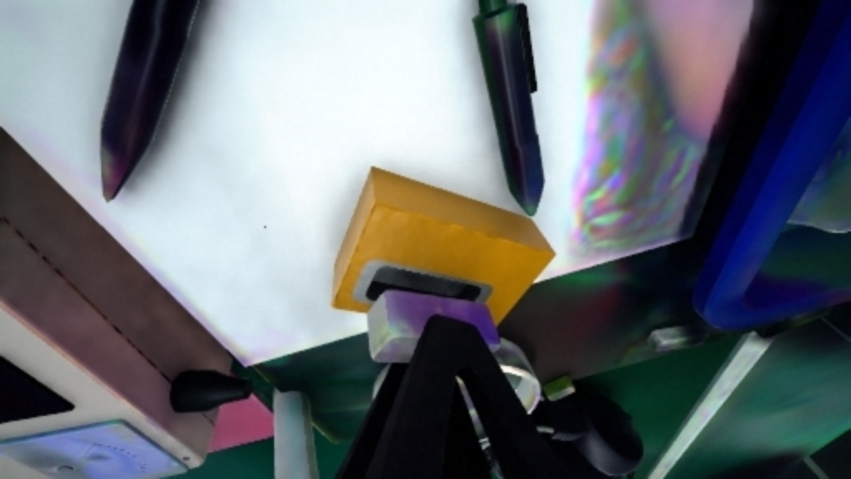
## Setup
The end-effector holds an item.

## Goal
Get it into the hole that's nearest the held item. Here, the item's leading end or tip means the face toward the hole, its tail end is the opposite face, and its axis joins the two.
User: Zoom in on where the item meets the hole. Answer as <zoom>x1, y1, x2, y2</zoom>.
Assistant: <zoom>300, 150, 540, 390</zoom>
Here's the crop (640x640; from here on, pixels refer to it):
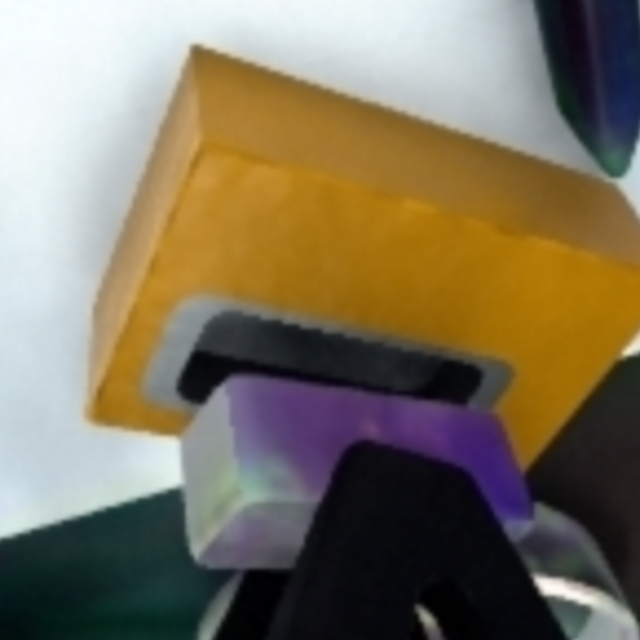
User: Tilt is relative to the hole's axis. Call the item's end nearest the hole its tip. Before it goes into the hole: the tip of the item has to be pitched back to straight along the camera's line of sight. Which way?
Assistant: Away from the lens
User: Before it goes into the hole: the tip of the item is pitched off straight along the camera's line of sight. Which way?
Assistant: Toward the lens
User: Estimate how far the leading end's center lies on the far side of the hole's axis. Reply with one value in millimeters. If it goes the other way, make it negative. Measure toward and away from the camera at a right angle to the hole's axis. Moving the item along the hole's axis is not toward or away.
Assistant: -4
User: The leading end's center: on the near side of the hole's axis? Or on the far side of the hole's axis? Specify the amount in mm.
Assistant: 4 mm to the near side
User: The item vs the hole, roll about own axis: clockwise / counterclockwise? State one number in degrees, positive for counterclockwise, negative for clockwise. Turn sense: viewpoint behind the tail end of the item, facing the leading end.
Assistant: -4
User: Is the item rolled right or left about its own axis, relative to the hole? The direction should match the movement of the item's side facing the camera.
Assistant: right
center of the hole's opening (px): (335, 383)
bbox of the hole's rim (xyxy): [169, 307, 492, 446]
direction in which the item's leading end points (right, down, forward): [-0.20, -0.73, 0.66]
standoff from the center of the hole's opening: 9 mm
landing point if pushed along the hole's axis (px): (332, 359)
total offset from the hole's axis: 4 mm
